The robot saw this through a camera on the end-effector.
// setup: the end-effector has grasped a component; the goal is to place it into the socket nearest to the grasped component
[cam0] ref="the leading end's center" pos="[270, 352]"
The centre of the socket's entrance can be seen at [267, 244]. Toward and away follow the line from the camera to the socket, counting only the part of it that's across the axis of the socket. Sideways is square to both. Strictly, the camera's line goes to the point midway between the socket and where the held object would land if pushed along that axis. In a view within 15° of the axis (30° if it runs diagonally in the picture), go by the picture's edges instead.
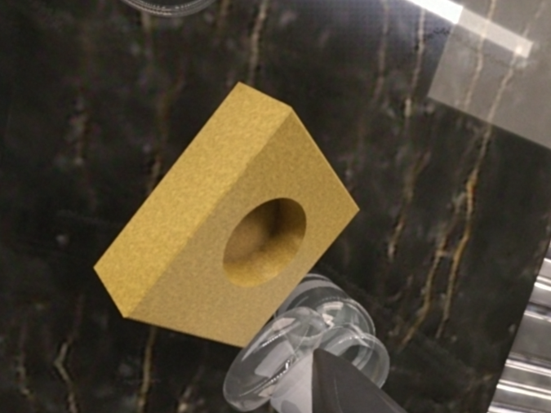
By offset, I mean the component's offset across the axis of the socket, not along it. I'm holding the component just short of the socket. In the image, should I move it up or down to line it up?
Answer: up

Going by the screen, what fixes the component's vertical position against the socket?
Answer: Bring it higher

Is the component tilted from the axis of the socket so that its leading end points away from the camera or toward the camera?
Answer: Toward

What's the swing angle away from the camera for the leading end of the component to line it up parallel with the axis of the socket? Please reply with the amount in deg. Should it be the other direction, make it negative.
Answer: 6

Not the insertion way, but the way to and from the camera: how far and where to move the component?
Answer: 7 mm farther from the camera

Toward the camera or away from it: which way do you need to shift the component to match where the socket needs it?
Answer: Away
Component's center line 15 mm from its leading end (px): [304, 387]
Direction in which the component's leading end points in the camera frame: [-0.67, -0.56, 0.48]
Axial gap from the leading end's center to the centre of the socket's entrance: 37 mm
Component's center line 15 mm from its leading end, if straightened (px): [301, 388]
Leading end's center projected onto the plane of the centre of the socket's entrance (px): [210, 284]
